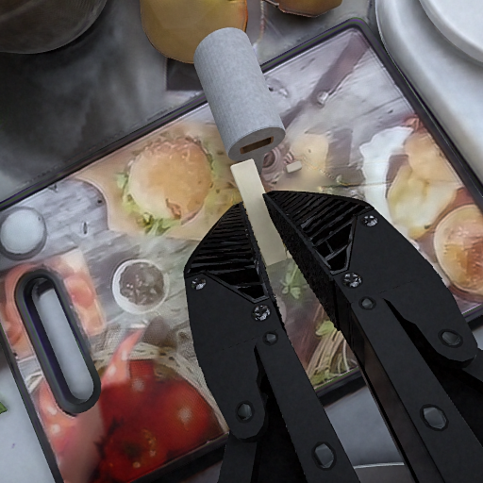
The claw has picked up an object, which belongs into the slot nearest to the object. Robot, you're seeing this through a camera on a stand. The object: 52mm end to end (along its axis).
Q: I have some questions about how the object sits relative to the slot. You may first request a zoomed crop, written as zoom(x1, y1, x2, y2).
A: zoom(190, 100, 340, 250)
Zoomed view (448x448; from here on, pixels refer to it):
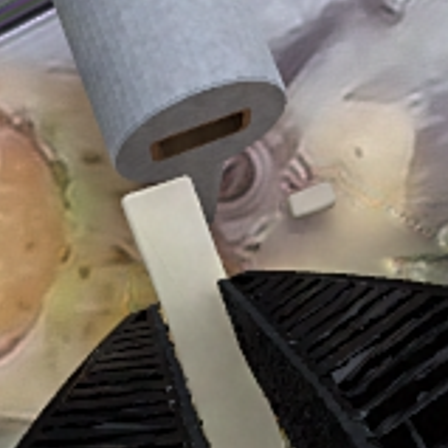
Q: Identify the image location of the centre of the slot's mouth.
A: (200, 135)
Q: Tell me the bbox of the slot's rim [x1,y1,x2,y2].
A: [156, 109, 244, 160]
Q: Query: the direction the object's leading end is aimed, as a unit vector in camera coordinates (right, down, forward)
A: [-0.34, -0.92, -0.18]
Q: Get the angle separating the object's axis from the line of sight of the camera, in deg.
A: 86 deg
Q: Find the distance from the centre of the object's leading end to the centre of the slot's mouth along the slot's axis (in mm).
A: 6.1 mm
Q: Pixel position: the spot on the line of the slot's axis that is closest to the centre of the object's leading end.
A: (213, 170)
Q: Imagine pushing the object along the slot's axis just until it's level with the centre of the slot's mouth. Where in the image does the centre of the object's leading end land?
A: (140, 150)
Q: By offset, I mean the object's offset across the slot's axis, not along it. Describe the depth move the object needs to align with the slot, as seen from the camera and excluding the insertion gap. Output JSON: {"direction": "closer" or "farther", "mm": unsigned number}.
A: {"direction": "farther", "mm": 3.8}
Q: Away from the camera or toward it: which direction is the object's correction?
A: Away from the camera.
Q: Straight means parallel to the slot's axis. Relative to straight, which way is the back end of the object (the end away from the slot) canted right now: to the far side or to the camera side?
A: Far side
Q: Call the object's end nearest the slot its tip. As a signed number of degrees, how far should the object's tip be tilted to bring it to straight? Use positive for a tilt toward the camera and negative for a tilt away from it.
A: -17°
